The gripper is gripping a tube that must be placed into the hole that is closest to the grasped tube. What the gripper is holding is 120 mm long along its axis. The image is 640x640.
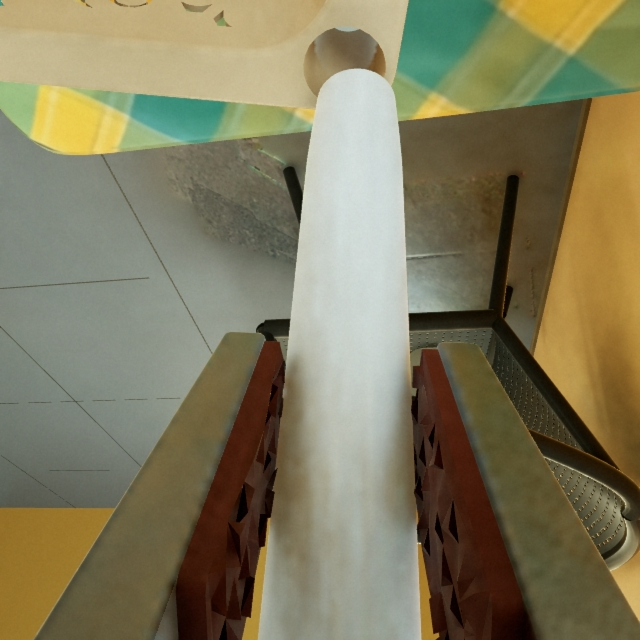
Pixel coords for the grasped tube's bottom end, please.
(356, 102)

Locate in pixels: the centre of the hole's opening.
(344, 68)

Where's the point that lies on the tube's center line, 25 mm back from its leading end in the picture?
(353, 197)

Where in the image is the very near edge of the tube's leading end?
(358, 67)

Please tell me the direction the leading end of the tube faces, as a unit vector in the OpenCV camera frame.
[0.05, -0.85, 0.52]

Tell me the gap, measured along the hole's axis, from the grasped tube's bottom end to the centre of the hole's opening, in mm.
7.0

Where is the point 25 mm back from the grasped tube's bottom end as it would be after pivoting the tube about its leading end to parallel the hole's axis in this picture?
(352, 184)

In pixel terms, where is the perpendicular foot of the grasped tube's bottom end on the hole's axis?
(343, 87)

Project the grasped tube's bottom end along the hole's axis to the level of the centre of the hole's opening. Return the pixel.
(356, 84)

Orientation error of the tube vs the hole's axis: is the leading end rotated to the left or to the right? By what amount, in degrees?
0.6° left

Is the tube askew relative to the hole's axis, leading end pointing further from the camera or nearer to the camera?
Nearer

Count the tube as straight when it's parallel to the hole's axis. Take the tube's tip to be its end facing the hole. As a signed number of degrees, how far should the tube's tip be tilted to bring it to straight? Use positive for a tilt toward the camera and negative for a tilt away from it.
-6.6°

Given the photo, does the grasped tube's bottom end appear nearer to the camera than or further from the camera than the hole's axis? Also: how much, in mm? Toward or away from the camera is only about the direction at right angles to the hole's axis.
3.0 mm further

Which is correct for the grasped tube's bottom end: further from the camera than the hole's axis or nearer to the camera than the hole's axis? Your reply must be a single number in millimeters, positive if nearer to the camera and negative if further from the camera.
-3.0
